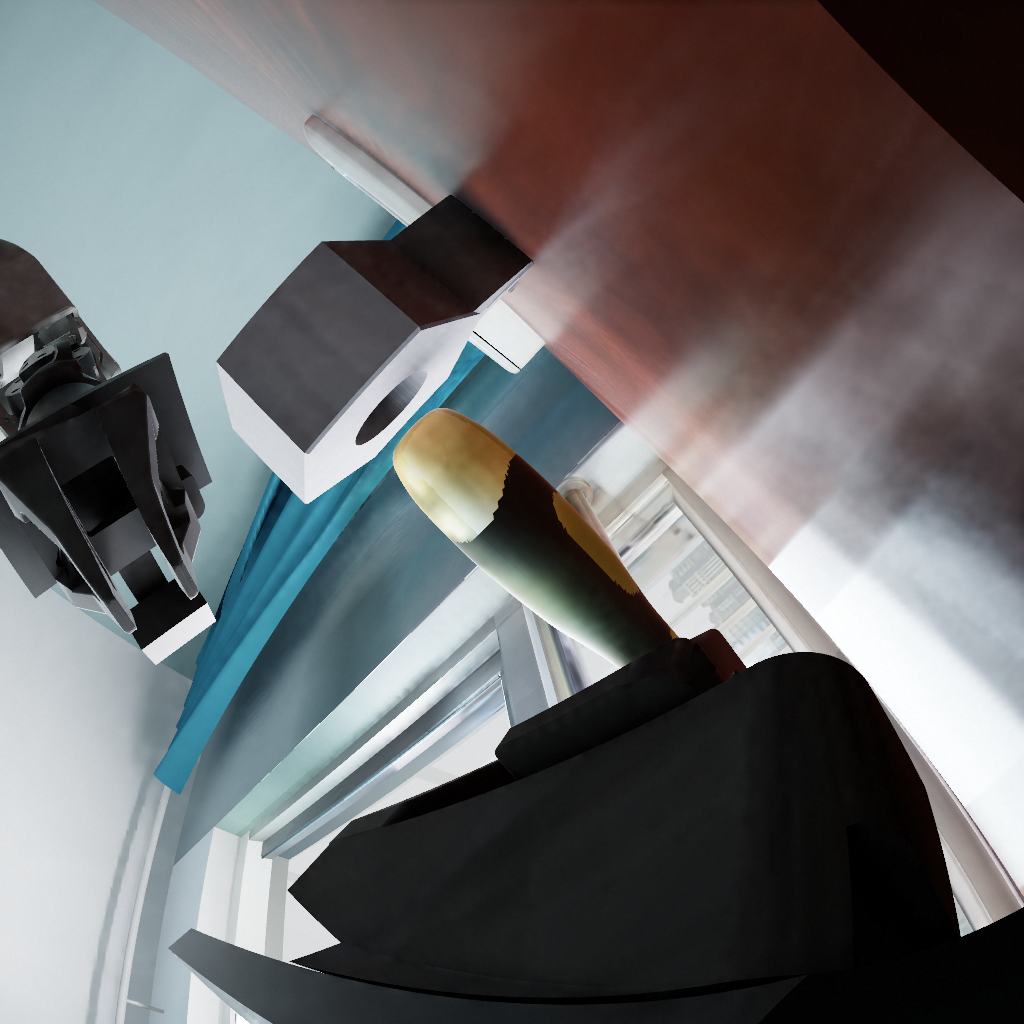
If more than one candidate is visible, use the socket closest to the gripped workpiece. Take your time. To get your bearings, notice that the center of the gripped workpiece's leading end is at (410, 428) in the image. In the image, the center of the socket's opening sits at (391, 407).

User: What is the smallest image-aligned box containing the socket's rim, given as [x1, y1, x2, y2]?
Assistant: [355, 368, 427, 445]

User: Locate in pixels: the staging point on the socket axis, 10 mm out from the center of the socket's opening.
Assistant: (428, 441)

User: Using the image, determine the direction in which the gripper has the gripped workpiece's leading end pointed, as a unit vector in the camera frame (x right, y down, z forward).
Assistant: [-0.73, -0.68, -0.10]

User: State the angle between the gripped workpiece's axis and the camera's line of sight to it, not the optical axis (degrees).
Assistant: 81°

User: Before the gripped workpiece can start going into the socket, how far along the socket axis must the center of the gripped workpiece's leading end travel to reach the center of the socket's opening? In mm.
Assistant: 6.3 mm

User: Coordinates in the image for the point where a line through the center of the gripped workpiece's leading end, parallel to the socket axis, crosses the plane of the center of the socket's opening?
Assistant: (387, 406)

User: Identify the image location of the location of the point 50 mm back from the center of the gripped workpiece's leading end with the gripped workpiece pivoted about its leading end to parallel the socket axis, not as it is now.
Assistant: (600, 605)

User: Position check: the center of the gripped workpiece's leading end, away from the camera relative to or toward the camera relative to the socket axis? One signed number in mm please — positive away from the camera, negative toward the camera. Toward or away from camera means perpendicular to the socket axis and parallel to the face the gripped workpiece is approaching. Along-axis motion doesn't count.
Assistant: -3.7

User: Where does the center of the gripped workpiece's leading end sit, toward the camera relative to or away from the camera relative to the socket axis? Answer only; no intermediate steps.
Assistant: Toward

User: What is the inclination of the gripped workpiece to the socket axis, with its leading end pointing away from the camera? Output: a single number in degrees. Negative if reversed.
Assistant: -1
